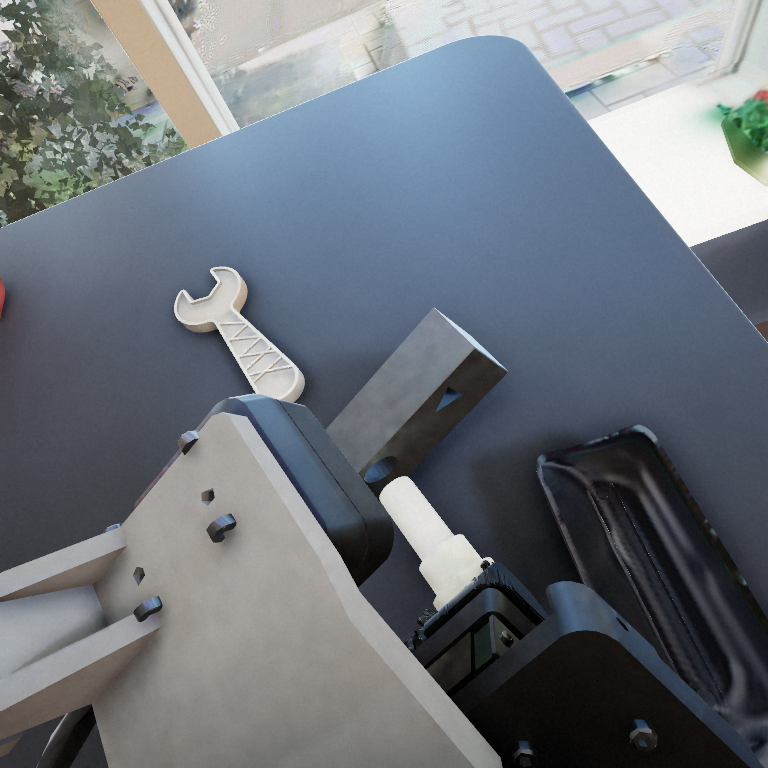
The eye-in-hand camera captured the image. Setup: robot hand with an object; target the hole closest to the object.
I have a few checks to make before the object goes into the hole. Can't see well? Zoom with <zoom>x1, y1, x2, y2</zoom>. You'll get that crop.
<zoom>300, 410, 490, 600</zoom>
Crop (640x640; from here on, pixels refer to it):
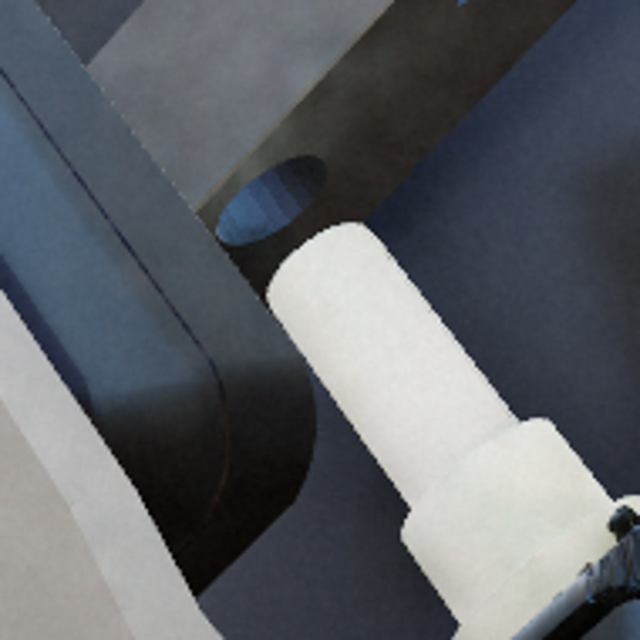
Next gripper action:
Move the object 2.0 mm away from the camera. Then push it straight in.
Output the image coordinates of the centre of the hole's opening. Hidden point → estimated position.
[273, 200]
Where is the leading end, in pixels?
[315, 261]
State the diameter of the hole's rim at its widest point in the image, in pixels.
130 px
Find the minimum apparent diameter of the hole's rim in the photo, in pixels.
55 px
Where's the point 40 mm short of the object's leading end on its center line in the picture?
[520, 540]
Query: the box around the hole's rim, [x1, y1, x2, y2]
[217, 155, 327, 244]
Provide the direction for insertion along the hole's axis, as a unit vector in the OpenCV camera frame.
[-0.53, -0.65, 0.55]
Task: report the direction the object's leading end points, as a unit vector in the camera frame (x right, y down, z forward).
[-0.55, -0.65, 0.53]
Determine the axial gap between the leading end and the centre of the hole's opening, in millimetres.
10.9 mm
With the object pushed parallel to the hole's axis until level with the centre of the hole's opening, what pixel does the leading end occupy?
[269, 195]
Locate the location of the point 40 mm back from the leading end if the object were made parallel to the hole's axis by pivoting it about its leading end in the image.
[513, 543]
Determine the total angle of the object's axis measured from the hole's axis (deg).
2 degrees
